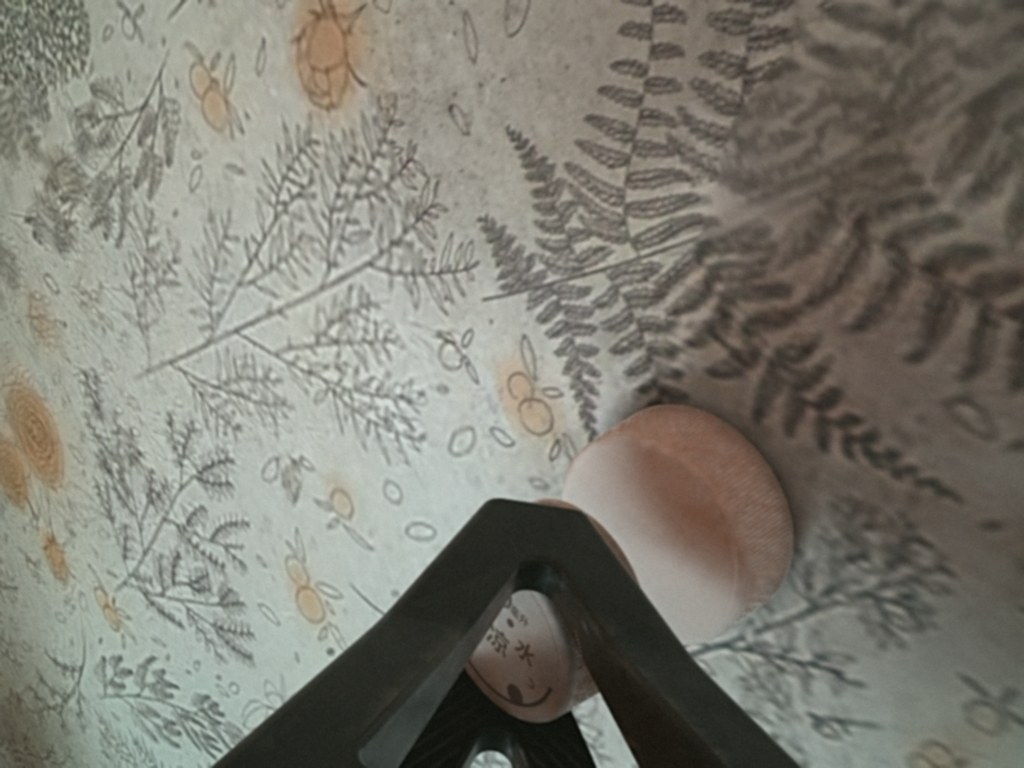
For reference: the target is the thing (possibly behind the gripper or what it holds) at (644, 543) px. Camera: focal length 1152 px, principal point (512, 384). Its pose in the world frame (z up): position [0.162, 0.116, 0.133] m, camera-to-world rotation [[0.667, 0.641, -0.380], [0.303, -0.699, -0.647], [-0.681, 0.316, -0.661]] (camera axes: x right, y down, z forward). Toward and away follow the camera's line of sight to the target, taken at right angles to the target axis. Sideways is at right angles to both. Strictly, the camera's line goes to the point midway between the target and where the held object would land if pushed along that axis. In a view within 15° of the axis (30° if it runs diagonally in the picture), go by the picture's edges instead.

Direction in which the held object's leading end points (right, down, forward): [0.73, -0.29, 0.62]
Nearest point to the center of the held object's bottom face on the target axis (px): (552, 606)
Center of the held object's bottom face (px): (574, 589)
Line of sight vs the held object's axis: 53°
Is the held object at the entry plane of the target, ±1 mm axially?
No
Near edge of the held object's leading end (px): (626, 554)
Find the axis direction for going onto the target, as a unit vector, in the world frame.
[0.00, 0.00, -1.00]
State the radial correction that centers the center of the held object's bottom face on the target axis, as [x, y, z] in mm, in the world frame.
[-1.8, -6.5, 0.0]
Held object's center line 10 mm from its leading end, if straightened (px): (529, 620)
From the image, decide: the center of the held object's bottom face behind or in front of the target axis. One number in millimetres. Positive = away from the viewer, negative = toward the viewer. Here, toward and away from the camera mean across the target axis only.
-6.7
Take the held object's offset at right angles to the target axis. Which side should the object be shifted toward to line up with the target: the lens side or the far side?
the far side
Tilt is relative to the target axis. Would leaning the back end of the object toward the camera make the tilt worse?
No
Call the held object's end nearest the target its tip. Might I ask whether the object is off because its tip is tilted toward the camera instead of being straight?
Yes
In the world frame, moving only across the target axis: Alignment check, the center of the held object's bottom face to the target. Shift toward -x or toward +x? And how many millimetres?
1.8 mm -x
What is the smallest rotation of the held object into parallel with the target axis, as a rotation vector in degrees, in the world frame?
[-1, 4, 0]
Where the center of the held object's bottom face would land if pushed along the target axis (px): (667, 526)
